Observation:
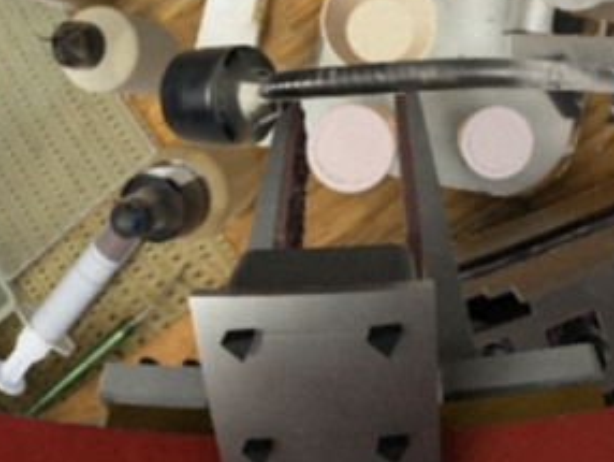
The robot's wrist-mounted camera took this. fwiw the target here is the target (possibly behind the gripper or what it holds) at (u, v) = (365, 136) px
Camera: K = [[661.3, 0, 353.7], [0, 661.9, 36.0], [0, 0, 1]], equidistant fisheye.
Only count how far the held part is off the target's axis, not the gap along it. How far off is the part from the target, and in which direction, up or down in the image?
1.7 mm down

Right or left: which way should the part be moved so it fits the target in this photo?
right

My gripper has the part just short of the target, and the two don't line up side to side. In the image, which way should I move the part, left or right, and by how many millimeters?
Right, 2.3 mm

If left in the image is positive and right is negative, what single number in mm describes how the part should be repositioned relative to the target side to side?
-2.3 mm
